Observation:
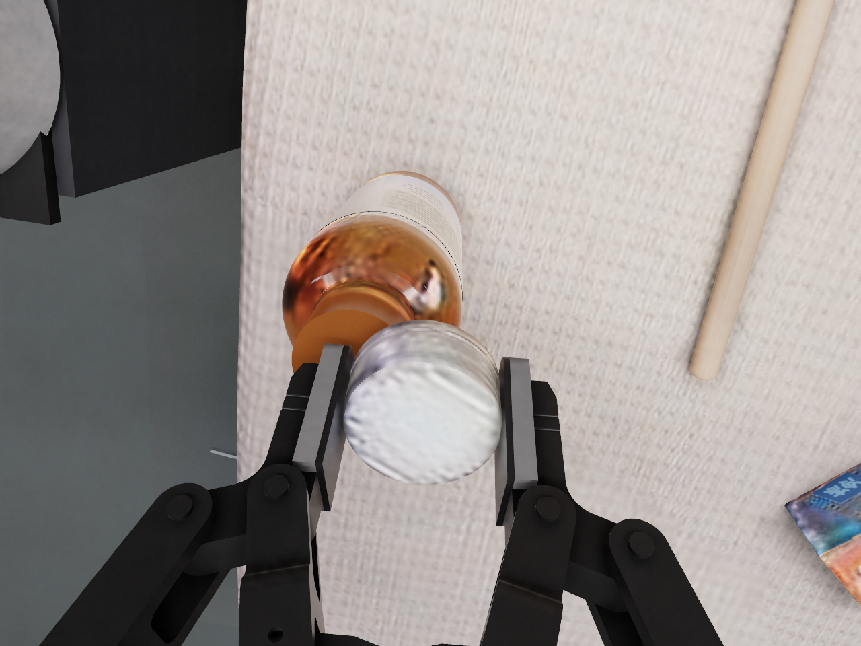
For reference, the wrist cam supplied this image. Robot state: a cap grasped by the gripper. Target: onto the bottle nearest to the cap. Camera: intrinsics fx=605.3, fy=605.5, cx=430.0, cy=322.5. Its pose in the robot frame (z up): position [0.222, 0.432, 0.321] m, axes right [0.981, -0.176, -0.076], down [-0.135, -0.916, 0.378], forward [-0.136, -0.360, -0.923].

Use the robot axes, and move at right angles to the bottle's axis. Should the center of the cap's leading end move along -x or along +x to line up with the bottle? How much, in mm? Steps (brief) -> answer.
Move right ≈ -21.1 mm, along [0.89, -0.46, 0.00]
Move farther from the camera ≈ 4.0 mm, along [-0.46, -0.89, 0.00]
x: -21.1 × 0.89 + 4.0 × -0.46 = -20.6 mm
So: -x, 20.6 mm
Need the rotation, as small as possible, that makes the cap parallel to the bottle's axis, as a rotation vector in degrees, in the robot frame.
[-7, 0, 0]
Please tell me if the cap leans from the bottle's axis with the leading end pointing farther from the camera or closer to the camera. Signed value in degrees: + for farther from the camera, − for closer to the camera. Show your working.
If it were straight, the cap would be seen about 28° from end-on
It's seen about 35° from end-on
Its tail end leans 35 - 28 = 7° farther from the camera, so its leading end points closer to the camera
So: -7
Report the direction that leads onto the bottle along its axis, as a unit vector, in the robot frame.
[0.00, 0.00, -1.00]
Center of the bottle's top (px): (350, 365)
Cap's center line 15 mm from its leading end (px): (420, 418)
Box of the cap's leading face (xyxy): [350, 319, 499, 442]
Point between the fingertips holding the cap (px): (424, 387)
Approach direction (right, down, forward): [0.08, -0.38, 0.92]
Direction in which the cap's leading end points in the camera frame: [0.06, -0.49, 0.87]
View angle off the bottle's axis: 29°
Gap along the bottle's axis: 5.1 mm
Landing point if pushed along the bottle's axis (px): (426, 375)
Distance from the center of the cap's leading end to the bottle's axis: 21.4 mm
